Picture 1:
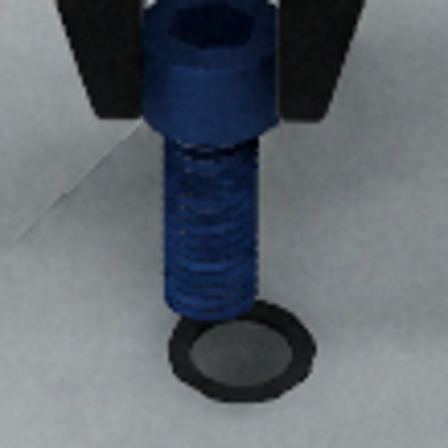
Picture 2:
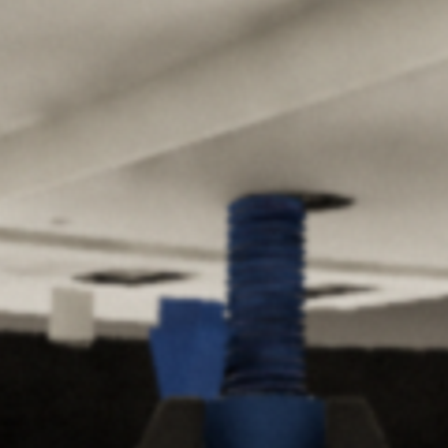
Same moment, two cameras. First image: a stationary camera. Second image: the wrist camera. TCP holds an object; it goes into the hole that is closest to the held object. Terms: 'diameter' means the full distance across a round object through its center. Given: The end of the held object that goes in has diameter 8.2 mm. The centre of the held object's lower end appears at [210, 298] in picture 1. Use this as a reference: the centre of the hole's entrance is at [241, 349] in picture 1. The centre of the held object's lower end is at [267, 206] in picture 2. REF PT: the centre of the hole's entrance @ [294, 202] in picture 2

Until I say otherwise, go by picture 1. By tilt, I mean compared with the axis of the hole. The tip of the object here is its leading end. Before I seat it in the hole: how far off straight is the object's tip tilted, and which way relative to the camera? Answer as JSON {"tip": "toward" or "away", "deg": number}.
{"tip": "toward", "deg": 8}

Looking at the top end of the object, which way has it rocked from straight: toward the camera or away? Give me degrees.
Away from the camera, 8°

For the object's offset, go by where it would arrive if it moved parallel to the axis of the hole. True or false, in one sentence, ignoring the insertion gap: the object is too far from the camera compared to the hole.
True, it is too far from the camera.

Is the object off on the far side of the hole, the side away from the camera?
Yes
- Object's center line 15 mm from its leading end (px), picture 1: [212, 156]
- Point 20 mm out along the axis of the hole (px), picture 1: [241, 181]
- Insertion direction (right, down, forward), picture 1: [0.02, 0.72, 0.69]
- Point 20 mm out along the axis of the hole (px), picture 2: [293, 391]
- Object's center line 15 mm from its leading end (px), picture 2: [266, 350]
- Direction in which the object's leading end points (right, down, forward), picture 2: [0.01, -0.88, 0.47]
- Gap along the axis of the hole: 1.2 mm
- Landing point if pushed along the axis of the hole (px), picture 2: [267, 194]
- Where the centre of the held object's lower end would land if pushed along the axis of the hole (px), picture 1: [210, 308]

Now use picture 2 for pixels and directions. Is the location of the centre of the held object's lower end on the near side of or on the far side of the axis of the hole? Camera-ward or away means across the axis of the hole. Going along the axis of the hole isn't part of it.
Near side

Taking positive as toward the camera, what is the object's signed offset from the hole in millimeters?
+5.0 mm

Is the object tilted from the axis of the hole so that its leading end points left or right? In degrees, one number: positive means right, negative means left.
0
